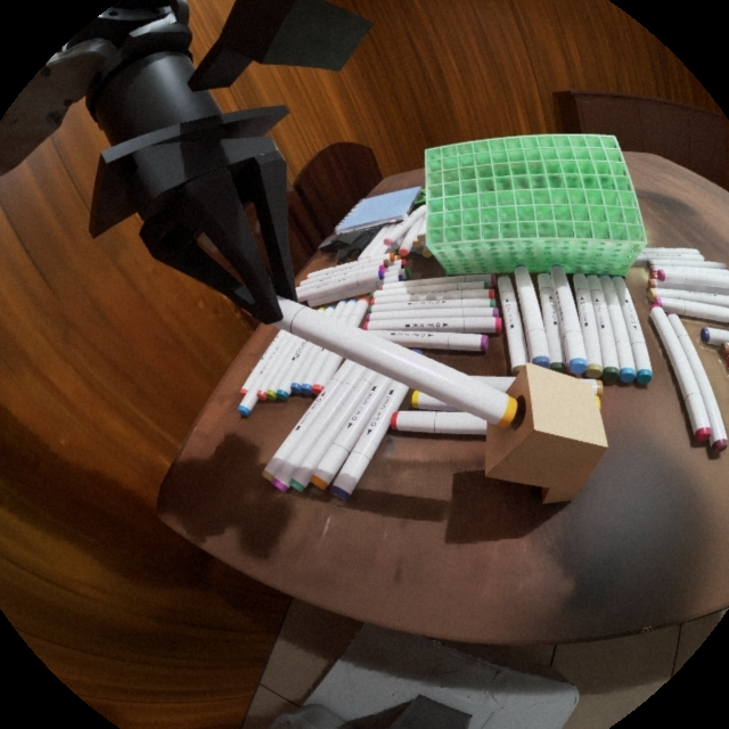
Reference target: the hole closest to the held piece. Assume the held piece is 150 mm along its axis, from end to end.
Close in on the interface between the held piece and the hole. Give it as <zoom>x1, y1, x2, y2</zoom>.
<zoom>370, 330, 550, 510</zoom>
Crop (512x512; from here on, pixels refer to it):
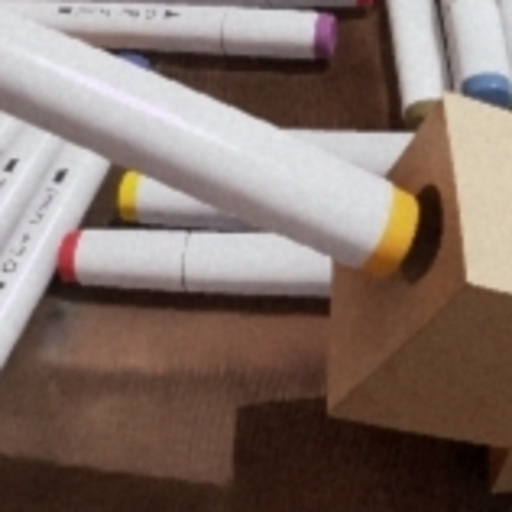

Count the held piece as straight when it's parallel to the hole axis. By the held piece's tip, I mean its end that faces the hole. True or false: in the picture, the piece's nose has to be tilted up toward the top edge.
True

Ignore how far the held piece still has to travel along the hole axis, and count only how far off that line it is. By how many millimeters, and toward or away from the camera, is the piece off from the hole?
4 mm away from the camera.

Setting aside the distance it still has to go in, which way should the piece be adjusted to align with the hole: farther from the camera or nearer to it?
Nearer

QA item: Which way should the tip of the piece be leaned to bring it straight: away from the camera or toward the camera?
The tip should be leaned 7° away from the camera.

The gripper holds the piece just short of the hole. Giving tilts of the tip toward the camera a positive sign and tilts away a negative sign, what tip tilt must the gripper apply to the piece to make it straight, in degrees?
-7°

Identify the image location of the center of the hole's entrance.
(420, 233)

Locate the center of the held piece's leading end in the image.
(400, 238)

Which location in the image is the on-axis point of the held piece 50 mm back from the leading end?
(131, 116)

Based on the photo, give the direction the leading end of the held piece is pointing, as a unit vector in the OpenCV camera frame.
[0.89, 0.40, -0.20]

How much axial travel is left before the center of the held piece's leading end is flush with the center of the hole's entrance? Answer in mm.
2 mm

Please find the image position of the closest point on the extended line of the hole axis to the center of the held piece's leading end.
(411, 231)

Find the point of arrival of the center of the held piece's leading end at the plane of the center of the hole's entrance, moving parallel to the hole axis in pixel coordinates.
(410, 240)
